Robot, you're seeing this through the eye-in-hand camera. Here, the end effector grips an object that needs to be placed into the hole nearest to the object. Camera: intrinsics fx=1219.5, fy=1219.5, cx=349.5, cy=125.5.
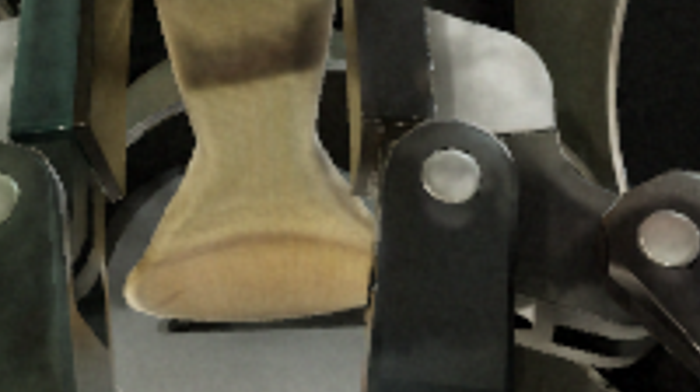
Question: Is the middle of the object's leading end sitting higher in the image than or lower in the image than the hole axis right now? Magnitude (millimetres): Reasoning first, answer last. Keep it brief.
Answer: Leading end at (270, 311), hole at (276, 312)
Gap along the axis ≈ 12.7 mm
Pushed straight in, it lands at (262, 321)
Its miss has a component of 9.4 px toward the bottom of the picture
Scale that way ≈ 3.66 px/mm
Offset = 9.4 / 3.66 = 2.6 mm
Answer: lower, 2.6 mm
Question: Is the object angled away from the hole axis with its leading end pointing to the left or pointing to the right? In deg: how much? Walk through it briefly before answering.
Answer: Leading end at (270, 311)
50 mm back along its center line: (266, 259)
If it were straight, that would be at (309, 263)
The difference has a component of 42.1 px to the left
At about 4.42 px/mm, that's 42.1 / 4.42 = 9.5 mm
Its rear end leans asin(9.5 / 50) = 11° that way, so its leading end points to the right
Answer: right, 11 degrees
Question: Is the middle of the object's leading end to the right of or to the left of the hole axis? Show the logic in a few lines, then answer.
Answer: Leading end at (270, 311), hole at (276, 312)
Gap along the axis ≈ 12.7 mm
Pushed straight in, it lands at (262, 321)
Its miss has a component of 13.3 px to the left
Scale that way ≈ 3.65 px/mm
Offset = 13.3 / 3.65 = 3.6 mm
Answer: left
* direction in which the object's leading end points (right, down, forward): [-0.04, 0.37, 0.93]
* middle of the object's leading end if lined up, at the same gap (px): (284, 302)
